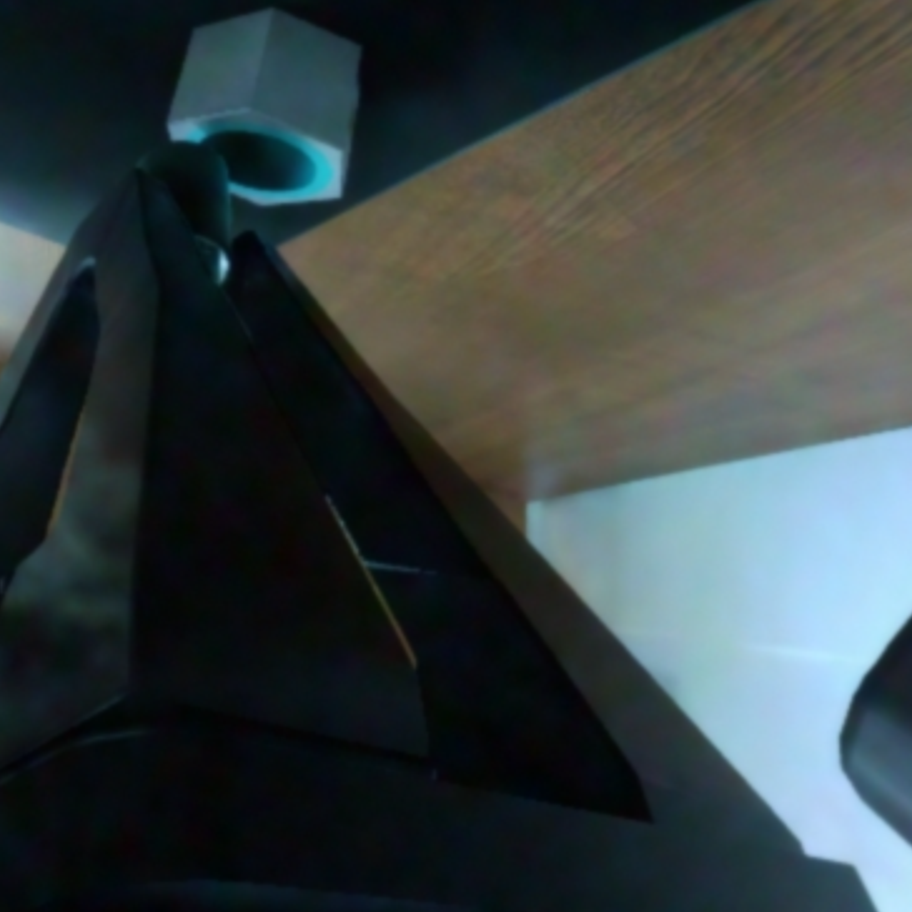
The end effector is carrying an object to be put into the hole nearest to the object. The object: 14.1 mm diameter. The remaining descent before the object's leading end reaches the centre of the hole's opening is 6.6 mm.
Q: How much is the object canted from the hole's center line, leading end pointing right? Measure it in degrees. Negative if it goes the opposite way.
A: -12
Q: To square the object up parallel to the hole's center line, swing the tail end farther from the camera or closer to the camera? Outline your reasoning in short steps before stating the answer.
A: If it were straight, the object would be seen about 65° from end-on
It's seen about 40° from end-on
Its tail end leans 65 - 40 = 25° closer to the camera, so its leading end points farther from the camera
Answer: farther
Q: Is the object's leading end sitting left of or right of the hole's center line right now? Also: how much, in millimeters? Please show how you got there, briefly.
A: Leading end at (181, 174), hole at (256, 162)
Gap along the axis ≈ 6.6 mm
Pushed straight in, it lands at (191, 137)
Its miss has a component of 69.2 px left
Scale that way ≈ 6.47 px/mm
Offset = 69.2 / 6.47 = 10.7 mm
Answer: 10.7 mm left
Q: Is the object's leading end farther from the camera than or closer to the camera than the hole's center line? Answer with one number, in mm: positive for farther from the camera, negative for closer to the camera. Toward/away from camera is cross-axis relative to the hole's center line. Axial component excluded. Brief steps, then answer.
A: Leading end at (181, 174), hole at (256, 162)
Gap along the axis ≈ 6.6 mm
Pushed straight in, it lands at (191, 137)
Its miss has a component of 9.0 px closer to the camera
Scale that way ≈ 2.96 px/mm
Offset = 9.0 / 2.96 = 3.0 mm
Answer: -3.0
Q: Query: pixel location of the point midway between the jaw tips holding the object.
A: (172, 239)
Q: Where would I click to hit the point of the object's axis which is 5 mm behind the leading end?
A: (181, 197)
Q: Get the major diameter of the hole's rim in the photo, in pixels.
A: 123
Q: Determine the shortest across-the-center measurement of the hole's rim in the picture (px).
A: 56
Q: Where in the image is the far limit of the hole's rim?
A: (247, 188)
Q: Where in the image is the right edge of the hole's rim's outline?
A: (316, 177)
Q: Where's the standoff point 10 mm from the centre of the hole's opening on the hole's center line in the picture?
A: (243, 220)
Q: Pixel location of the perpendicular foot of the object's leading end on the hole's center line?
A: (247, 200)
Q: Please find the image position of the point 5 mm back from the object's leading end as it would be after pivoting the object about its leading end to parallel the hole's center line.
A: (173, 204)
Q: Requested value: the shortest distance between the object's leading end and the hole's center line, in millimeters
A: 11.1
